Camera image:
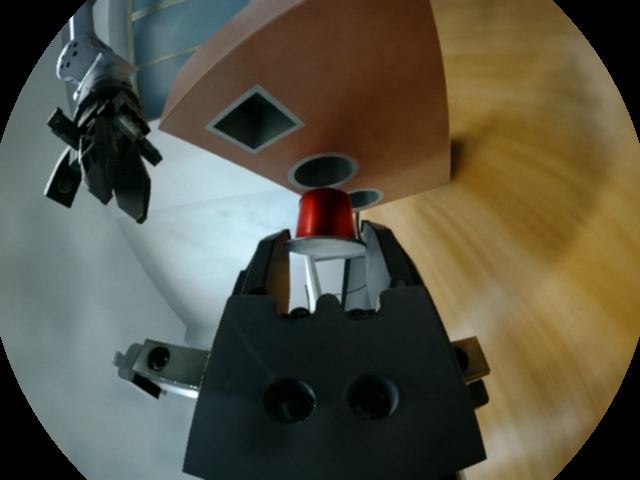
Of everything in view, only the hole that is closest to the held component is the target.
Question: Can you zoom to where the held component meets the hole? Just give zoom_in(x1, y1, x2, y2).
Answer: zoom_in(270, 140, 400, 270)
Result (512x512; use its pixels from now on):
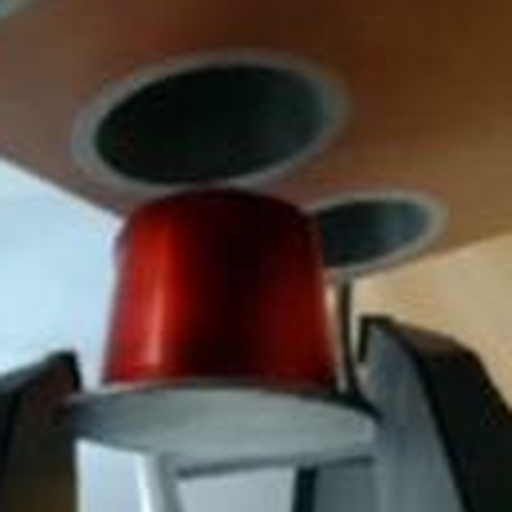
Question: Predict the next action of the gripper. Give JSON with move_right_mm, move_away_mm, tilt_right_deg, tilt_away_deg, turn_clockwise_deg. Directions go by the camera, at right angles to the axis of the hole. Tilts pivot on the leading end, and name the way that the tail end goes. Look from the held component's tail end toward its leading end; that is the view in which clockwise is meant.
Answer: {"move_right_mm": 0.5, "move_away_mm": -4.6, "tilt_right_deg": 10, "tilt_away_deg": 1, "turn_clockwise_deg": 0}
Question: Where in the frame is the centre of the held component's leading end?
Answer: (220, 204)
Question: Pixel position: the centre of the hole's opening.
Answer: (211, 131)
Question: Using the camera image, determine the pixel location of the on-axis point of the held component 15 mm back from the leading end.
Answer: (218, 320)
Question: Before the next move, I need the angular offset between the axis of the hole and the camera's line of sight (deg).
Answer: 60
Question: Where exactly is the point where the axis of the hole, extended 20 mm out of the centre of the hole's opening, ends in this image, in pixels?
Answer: (239, 284)
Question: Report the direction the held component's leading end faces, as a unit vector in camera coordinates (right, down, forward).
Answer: [0.02, -0.97, 0.24]
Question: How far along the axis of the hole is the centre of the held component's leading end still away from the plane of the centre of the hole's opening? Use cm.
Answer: 0.8 cm
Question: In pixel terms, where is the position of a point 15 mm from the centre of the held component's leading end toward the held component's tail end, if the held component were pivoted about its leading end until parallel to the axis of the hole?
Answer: (240, 319)
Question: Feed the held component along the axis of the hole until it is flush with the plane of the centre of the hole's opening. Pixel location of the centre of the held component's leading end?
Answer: (210, 150)
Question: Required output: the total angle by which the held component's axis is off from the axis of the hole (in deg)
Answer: 10
